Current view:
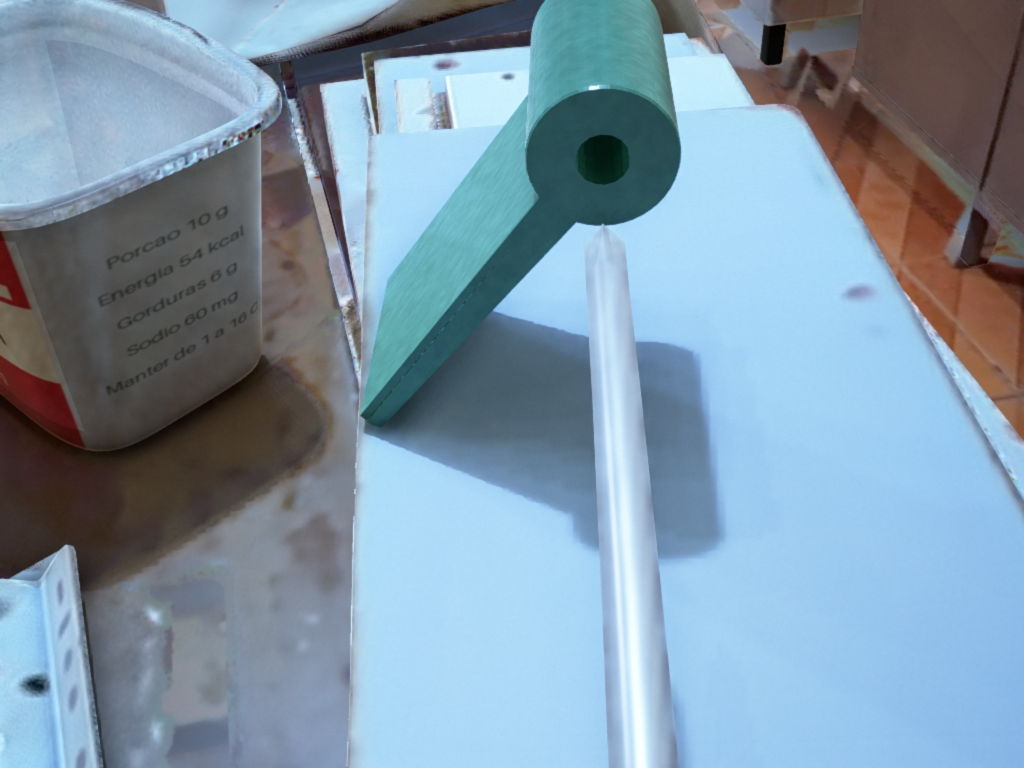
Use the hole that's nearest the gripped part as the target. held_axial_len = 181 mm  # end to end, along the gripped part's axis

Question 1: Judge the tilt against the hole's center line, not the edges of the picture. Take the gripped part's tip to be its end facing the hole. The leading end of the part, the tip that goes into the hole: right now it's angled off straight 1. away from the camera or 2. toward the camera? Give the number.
1

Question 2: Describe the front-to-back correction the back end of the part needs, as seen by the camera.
Leaning away from the camera

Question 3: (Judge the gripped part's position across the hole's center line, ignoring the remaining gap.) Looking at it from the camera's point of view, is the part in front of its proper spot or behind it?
front
